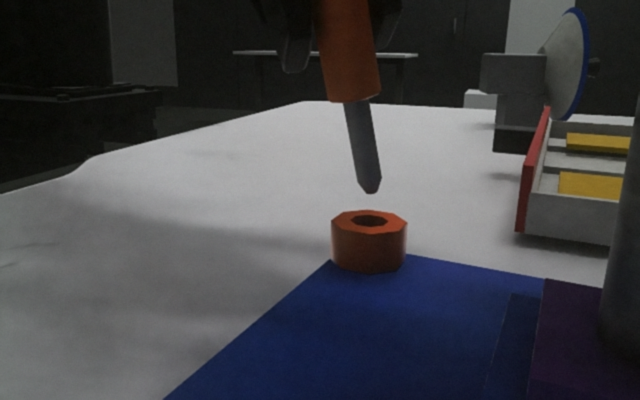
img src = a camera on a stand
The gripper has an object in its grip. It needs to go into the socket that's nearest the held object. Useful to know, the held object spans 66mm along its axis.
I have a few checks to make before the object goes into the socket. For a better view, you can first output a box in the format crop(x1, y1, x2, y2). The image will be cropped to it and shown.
crop(270, 20, 490, 240)
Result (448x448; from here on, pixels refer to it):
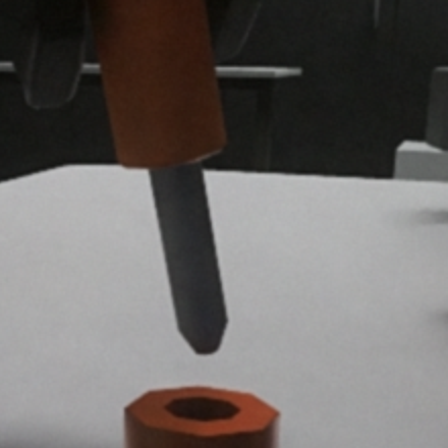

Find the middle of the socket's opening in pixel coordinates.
[202, 408]

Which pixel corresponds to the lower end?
[207, 351]

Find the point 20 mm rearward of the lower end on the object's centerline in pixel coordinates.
[183, 212]

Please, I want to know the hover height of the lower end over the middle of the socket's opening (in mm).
7.5

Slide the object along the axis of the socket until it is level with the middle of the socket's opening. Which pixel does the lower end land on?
[205, 402]

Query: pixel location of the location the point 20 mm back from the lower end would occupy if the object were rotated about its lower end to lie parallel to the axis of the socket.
[213, 207]

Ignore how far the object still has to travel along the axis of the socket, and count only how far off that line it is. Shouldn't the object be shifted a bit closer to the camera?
Yes

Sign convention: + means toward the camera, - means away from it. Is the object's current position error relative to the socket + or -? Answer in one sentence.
The error is -.

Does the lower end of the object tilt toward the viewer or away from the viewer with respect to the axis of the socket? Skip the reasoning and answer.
away

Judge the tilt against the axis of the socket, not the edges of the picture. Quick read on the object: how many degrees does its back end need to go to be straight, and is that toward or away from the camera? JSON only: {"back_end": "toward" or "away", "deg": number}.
{"back_end": "away", "deg": 6}

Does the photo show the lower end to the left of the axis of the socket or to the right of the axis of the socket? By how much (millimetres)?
0.4 mm right

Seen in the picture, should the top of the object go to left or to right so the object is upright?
right
